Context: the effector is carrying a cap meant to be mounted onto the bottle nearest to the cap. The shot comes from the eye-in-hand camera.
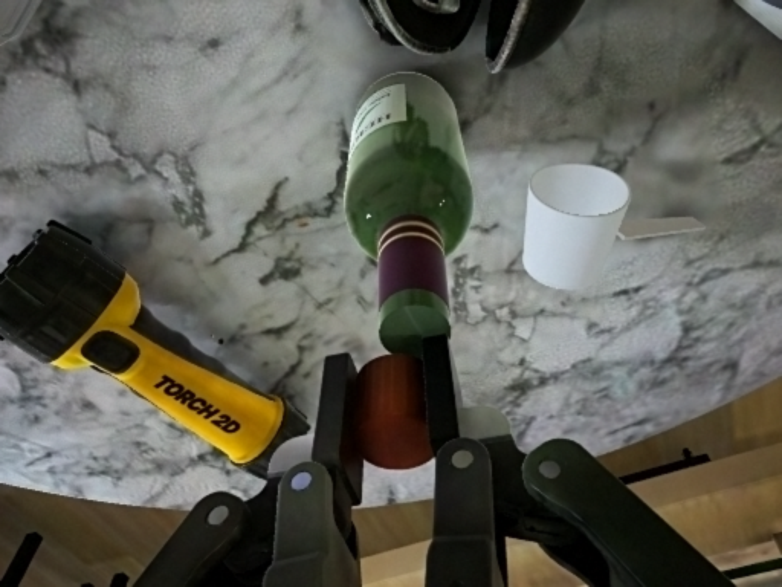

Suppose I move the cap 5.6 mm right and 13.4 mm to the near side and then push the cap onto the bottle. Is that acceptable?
Yes. It's already straight, so go ahead.

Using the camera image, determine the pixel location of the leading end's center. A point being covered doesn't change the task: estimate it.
(396, 383)

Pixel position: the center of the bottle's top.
(415, 333)

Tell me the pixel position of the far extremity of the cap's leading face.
(398, 411)

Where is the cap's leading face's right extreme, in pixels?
(438, 382)

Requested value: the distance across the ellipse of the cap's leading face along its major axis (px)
82 px

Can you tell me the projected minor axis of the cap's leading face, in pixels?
58 px

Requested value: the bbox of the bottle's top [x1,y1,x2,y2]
[378, 304, 451, 360]

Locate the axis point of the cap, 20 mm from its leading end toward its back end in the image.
(397, 438)

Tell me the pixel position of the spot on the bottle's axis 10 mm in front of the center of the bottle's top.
(416, 357)

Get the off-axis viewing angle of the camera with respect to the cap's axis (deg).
46°

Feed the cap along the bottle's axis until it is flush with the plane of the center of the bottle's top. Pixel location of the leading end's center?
(396, 368)
